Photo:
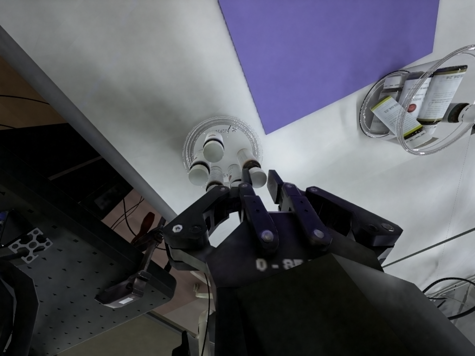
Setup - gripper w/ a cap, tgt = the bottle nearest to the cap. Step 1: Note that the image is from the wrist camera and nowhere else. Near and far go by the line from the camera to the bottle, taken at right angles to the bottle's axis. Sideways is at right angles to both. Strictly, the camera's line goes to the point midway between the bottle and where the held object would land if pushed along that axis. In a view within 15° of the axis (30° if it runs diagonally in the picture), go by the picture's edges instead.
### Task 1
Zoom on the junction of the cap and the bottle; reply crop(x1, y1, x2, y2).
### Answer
crop(200, 120, 300, 220)
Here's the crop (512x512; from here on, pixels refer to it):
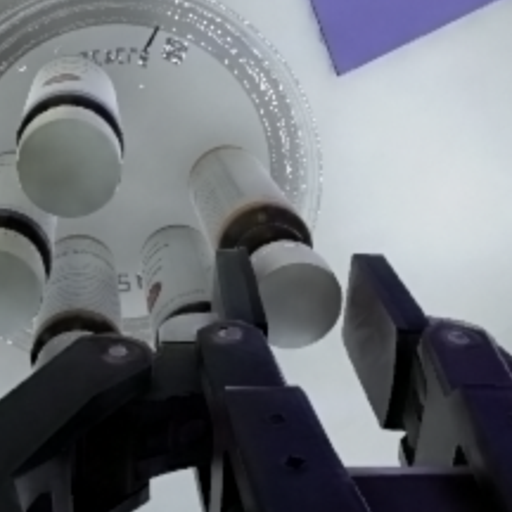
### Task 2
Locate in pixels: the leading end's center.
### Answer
[281, 281]
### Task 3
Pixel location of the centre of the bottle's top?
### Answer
[274, 267]
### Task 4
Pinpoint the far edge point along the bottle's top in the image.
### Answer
[291, 297]
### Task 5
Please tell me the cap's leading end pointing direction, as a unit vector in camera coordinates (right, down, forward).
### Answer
[-0.12, -0.43, 0.90]
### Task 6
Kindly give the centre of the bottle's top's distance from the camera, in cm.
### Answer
18.3 cm
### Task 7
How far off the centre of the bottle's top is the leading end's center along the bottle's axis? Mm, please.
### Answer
3.7 mm
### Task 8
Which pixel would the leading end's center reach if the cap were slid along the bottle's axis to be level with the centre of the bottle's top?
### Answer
[278, 275]
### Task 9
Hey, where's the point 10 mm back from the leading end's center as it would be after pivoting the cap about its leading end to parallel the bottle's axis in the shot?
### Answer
[292, 300]
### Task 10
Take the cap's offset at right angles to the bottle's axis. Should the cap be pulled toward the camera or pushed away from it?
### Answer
pulled
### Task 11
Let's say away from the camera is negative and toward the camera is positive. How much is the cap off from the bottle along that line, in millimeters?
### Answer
-2.2 mm
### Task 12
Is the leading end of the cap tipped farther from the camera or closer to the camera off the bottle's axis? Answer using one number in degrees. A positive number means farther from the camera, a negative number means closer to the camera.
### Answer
0
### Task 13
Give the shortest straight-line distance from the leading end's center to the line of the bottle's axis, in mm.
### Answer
2.2 mm
